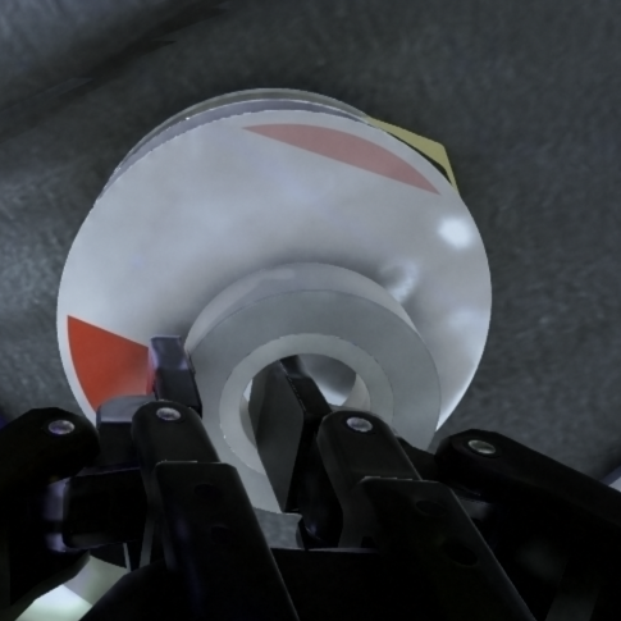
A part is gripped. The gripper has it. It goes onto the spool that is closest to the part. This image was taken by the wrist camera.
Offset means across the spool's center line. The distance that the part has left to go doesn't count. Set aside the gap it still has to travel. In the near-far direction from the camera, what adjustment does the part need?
Move it nearer the camera.
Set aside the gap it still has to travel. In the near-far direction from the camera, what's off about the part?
It's too far from the camera.
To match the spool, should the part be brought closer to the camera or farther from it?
Closer
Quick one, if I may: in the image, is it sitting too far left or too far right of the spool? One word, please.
right
